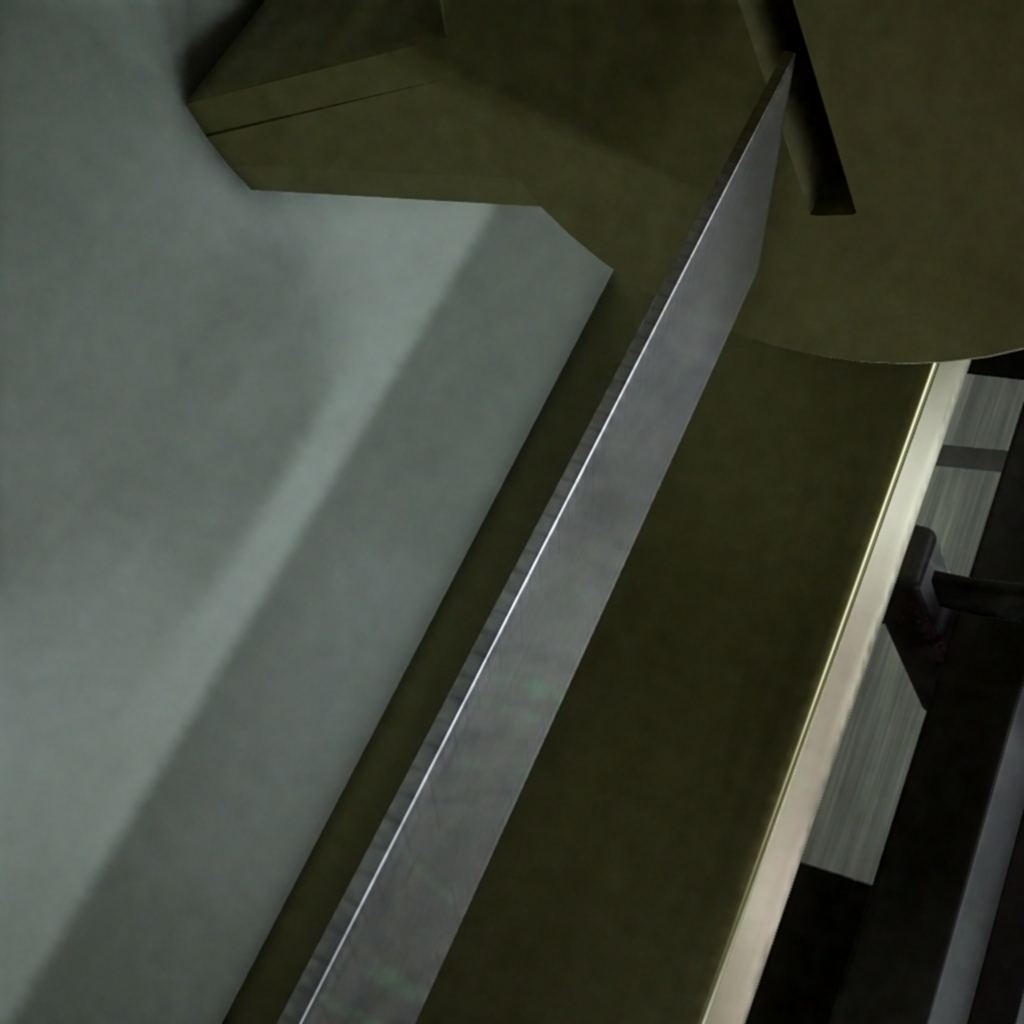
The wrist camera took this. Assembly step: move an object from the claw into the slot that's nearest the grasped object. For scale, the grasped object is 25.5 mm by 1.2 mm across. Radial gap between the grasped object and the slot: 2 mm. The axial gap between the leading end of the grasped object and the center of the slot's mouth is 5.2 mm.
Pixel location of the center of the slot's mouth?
(797, 103)
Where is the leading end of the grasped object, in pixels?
(770, 168)
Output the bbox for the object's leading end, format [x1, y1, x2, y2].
[748, 49, 796, 269]
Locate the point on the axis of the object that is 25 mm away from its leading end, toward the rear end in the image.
(691, 332)
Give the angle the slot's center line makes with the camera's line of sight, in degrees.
44.0 degrees
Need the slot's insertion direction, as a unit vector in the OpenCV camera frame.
[0.42, -0.82, 0.40]
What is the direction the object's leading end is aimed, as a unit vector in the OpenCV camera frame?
[0.40, -0.73, 0.55]
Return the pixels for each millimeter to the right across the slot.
10.2
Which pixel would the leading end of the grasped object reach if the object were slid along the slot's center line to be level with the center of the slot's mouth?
(787, 132)
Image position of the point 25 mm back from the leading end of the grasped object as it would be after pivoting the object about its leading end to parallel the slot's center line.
(679, 361)
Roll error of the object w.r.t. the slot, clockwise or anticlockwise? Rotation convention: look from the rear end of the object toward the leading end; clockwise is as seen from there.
Clockwise
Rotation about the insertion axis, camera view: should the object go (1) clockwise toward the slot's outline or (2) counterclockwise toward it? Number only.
2
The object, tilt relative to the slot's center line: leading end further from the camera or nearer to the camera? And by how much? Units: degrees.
Further, 10.0 degrees
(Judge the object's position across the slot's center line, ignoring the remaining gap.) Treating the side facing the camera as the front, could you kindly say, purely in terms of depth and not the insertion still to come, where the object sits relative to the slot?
Behind it
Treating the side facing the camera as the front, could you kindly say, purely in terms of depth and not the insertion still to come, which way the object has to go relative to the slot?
Toward the front
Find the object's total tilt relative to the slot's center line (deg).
10.0 degrees
